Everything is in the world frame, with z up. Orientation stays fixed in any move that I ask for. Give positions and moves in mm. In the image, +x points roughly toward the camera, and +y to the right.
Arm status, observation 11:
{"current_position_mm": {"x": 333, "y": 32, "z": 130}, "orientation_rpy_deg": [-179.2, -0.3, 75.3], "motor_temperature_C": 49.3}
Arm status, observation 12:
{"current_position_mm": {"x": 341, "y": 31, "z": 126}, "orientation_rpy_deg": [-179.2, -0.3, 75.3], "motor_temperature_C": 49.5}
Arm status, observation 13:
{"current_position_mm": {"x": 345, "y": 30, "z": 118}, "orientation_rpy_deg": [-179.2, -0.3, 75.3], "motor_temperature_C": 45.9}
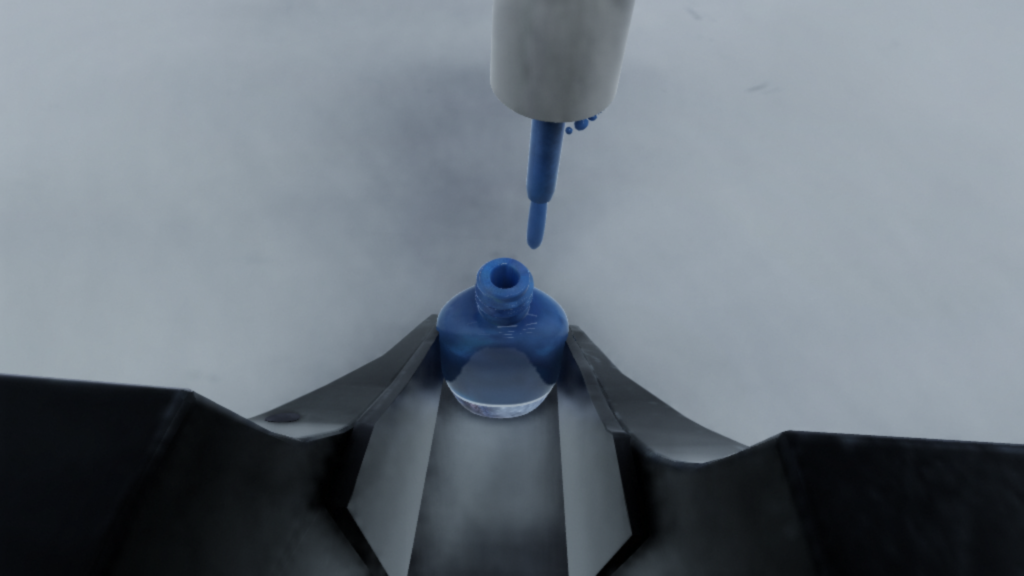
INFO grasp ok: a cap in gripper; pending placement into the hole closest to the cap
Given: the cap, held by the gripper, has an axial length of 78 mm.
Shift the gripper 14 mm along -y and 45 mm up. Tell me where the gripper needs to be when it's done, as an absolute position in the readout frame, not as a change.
{"x": 345, "y": 16, "z": 163}
